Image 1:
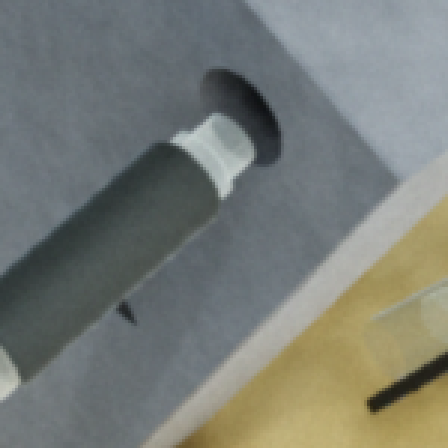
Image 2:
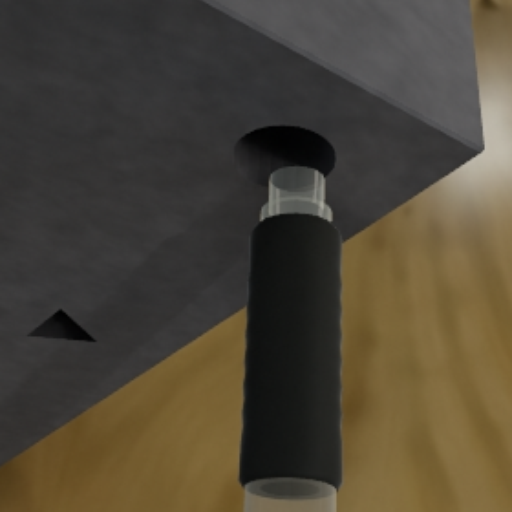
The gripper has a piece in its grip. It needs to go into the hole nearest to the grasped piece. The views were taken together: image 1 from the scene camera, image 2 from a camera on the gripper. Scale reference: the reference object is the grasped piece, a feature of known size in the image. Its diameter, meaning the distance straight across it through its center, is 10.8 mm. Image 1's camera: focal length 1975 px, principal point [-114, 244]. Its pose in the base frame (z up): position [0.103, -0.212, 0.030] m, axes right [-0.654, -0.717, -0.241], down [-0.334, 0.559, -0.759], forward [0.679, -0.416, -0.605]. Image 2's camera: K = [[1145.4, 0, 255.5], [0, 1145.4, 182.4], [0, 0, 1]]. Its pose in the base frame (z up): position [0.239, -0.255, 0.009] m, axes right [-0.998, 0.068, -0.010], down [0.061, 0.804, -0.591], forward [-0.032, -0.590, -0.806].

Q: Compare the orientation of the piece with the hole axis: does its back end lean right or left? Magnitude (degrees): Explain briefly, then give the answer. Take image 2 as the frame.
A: Leading end at [297, 179]
30 mm back along its center line: [291, 423]
If it were straight, that would be at [292, 409]
The difference has a component of 0.2 px right
At about 9.41 px/mm, that's 0.2 / 9.41 = 0.0 mm
Its back end leans asin(0.0 / 30) = 0° that way
So: 0 degrees

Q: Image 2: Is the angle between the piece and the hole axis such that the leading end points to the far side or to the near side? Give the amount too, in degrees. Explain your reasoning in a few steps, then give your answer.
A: If it were straight, the piece would be seen about 54° from end-on
It's seen about 62° from end-on
Its back end leans 62 - 54 = 8° to the far side, so its leading end points to the near side
So: near side, 8 degrees

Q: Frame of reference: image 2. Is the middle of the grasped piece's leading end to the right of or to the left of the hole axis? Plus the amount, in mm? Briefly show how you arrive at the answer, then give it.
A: Leading end at [297, 179], hole at [283, 158]
Gap along the axis ≈ 2.9 mm
Pushed straight in, it lands at [297, 160]
Its miss has a component of 13.9 px right
Scale that way ≈ 8.23 px/mm
Offset = 13.9 / 8.23 = 1.7 mm
So: right, 1.7 mm
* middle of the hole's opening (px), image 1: [240, 117]
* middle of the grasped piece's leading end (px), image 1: [232, 138]
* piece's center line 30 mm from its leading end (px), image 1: [36, 309]
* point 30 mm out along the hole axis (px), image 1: [36, 258]
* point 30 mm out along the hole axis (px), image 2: [276, 382]
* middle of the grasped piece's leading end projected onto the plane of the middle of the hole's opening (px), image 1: [251, 125]

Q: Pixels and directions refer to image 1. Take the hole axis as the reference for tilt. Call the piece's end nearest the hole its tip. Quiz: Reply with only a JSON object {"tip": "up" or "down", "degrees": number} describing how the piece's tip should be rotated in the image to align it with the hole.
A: {"tip": "down", "degrees": 6}

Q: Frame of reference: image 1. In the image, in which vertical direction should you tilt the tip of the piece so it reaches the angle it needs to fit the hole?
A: Down
